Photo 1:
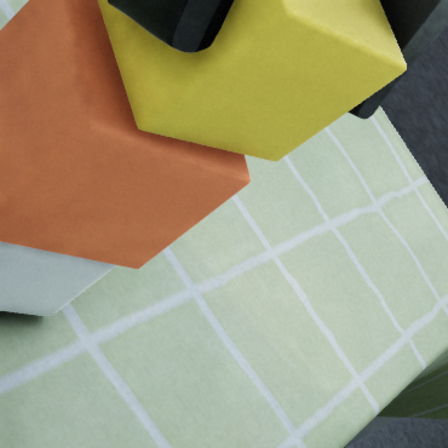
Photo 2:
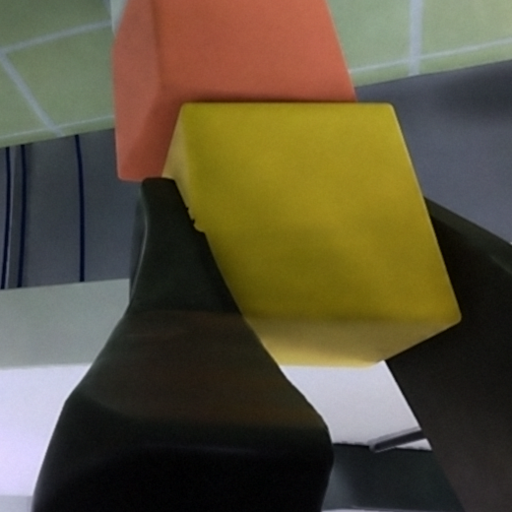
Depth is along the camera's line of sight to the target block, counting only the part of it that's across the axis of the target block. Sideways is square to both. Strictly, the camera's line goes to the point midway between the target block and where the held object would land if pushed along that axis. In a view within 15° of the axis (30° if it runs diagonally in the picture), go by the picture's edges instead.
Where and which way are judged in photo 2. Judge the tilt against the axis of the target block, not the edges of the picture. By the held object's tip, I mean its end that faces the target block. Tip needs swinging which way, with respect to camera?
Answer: Away from the camera.
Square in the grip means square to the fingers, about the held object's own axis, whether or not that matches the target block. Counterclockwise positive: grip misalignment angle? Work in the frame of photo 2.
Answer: +4°
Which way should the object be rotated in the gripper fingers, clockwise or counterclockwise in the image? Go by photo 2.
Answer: Clockwise
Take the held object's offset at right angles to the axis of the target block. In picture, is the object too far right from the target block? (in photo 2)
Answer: Yes
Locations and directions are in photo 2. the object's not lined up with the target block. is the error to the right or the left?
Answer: to the right
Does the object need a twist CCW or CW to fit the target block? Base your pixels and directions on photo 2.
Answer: It needs an 8° twist CW.
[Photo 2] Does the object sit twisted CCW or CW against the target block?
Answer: It sits twisted 8° CCW.
